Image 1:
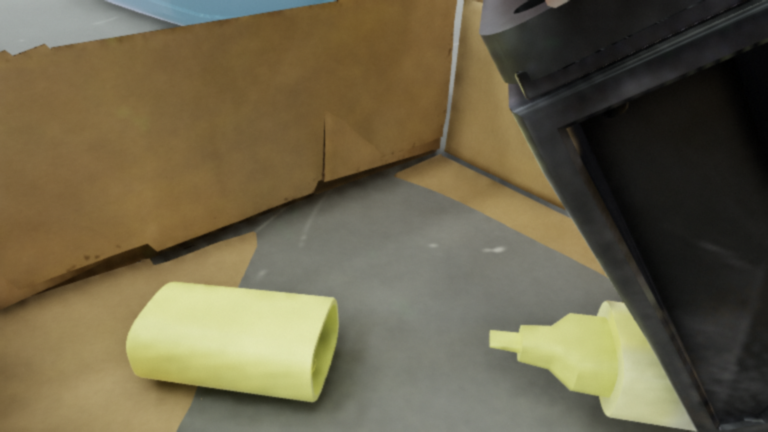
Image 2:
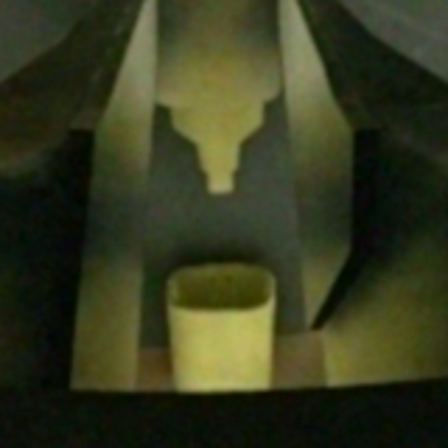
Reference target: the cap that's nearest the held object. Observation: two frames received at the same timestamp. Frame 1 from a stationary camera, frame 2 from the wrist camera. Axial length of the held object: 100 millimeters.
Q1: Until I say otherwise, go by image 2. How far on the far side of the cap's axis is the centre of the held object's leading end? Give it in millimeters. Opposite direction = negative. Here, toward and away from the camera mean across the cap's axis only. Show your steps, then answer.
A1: Image 2: leading end at (220, 190), cap at (220, 287)
Image 1: leading end at (489, 338), cap at (325, 347)
Let g be the gap along the axis, d the offset away from image 2's camera, and s the offset to the right in image 2
s ≈ 0.5 mm
In image 2 it looks 18.9 mm out along the axis: 0.72 g + 0.7 d = 18.9
In image 1 it looks 32.8 mm out along the axis: 0.98 g + 0.16 d - 0.15 s = 32.8
Solving: g = 35.0 mm, d = -9.0 mm
Answer: -9.0

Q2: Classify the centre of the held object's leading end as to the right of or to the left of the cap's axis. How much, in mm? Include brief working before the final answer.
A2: Leading end at (220, 190), cap at (220, 287)
Gap along the axis ≈ 35.2 mm
Pushed straight in, it lands at (223, 315)
Its miss has a component of 2.3 px to the right
Scale that way ≈ 4.56 px/mm
Offset = 2.3 / 4.56 = 0.5 mm
Answer: Right, 0.5 mm

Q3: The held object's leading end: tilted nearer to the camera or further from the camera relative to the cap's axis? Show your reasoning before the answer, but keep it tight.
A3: If it were straight, the held object would be seen about 52° from end-on
It's seen about 55° from end-on
Its tail end leans 55 - 52 = 3° further from the camera, so its leading end points nearer to the camera
Answer: Nearer

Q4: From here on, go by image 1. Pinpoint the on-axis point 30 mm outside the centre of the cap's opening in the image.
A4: (461, 364)

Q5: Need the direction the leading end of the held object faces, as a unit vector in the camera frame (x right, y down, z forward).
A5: [-0.99, -0.13, 0.10]

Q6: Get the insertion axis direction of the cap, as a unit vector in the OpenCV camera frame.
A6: [-0.99, -0.08, 0.14]

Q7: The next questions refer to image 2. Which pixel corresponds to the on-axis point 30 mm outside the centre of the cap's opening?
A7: (217, 183)

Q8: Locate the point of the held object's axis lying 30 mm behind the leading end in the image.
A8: (214, 50)

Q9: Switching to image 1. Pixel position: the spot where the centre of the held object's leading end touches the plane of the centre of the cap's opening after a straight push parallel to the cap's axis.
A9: (322, 319)

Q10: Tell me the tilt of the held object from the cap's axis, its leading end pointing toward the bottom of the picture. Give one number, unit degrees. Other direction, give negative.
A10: -2

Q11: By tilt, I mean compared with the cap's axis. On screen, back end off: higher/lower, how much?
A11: Lower, 2°
